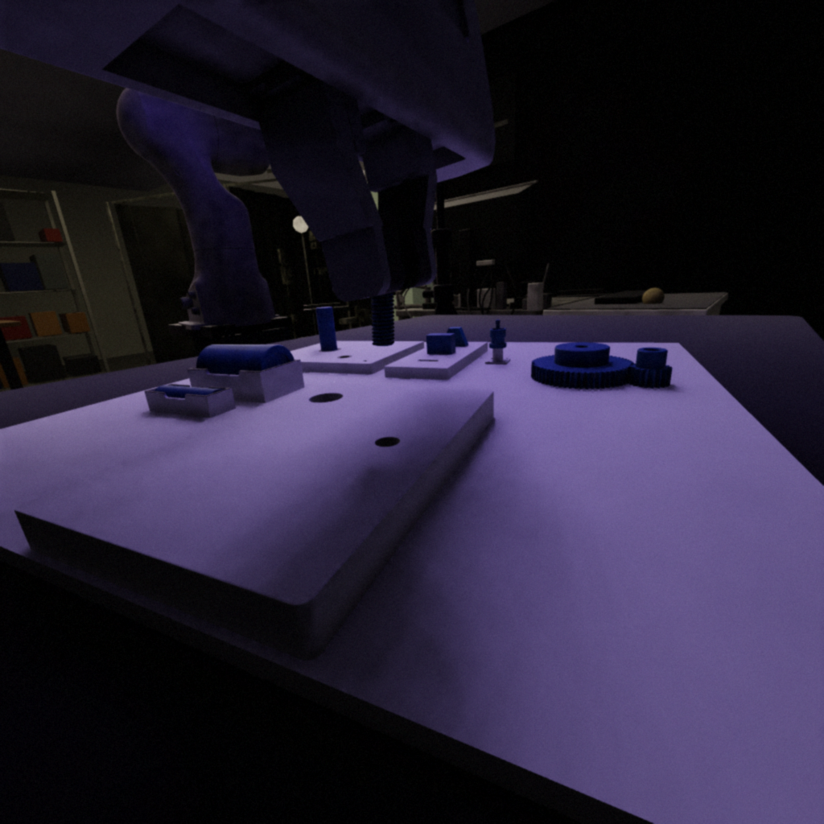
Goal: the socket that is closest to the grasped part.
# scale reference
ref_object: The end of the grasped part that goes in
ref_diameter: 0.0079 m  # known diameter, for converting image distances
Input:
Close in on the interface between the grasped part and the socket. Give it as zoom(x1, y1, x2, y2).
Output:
zoom(220, 220, 490, 490)
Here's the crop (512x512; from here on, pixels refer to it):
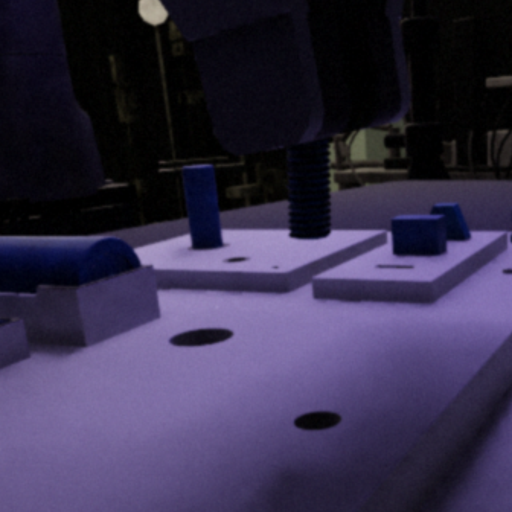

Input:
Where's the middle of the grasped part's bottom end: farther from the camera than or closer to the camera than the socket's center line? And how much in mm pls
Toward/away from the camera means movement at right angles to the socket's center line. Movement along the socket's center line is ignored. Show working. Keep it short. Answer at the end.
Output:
Bottom at [309, 235], socket at [317, 420]
Gap along the axis ≈ 34.1 mm
Pushed straight in, it lands at [324, 405]
Its miss has a component of 13.5 px farther from the camera
Scale that way ≈ 1.88 px/mm
Offset = 13.5 / 1.88 = 7.2 mm
=> Farther, 7.2 mm

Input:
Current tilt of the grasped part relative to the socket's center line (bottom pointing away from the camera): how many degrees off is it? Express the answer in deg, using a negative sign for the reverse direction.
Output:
+4

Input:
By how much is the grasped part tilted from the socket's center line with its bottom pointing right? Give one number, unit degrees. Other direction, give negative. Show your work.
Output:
Bottom at [309, 235]
10 mm back along its center line: [308, 180]
If it were straight, that would be at [305, 180]
The difference has a component of 3.6 px right
At about 5.51 px/mm, that's 3.6 / 5.51 = 0.7 mm
Its top leans asin(0.7 / 10) = 4° that way, so its bottom points left
=> -4

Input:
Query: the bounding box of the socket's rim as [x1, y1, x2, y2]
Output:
[294, 411, 340, 429]

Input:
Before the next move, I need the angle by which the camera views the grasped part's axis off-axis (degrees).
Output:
78°

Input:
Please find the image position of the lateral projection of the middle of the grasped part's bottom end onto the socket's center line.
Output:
[301, 241]
